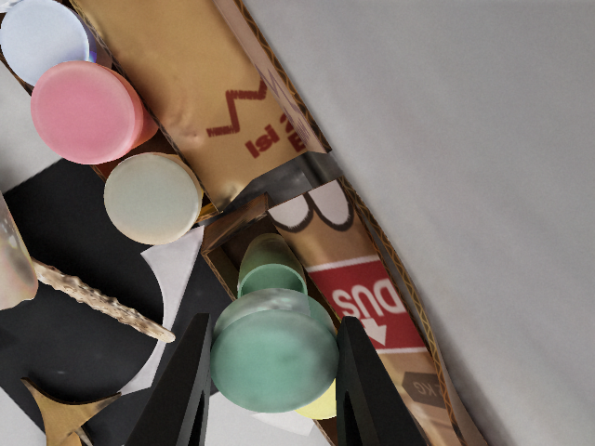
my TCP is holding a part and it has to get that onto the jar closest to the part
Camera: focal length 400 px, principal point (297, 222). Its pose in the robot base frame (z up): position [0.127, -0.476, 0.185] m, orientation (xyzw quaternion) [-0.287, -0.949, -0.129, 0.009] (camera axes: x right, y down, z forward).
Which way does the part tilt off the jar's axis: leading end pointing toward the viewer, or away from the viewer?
toward
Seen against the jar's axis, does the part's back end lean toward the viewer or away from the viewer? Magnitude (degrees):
8° away
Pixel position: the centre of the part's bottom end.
(274, 340)
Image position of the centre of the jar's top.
(272, 296)
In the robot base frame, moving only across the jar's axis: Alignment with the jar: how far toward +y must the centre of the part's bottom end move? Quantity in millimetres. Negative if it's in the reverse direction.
7.1
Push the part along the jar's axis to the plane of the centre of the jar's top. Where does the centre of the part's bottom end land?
(270, 276)
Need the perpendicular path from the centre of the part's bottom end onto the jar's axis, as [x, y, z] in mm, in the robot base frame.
[3.6, 7.1, 0.0]
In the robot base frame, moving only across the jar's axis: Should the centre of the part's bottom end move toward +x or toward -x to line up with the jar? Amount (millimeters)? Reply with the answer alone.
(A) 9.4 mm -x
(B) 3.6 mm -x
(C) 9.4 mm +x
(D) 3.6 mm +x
D
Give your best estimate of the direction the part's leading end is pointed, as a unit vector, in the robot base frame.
[-0.09, -0.10, -0.99]
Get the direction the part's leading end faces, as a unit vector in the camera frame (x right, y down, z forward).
[-0.07, -0.37, 0.93]
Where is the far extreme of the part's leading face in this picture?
(278, 387)
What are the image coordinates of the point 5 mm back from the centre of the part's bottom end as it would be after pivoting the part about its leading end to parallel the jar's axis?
(275, 351)
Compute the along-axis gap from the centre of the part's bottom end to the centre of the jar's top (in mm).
43.6
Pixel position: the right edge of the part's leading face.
(335, 335)
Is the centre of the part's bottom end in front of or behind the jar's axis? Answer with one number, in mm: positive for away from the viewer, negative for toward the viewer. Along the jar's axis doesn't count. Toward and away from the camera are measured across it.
-8.0
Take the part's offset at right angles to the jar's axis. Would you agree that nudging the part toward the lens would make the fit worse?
Yes
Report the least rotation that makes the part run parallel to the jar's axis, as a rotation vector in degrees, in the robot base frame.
[6, -5, 0]
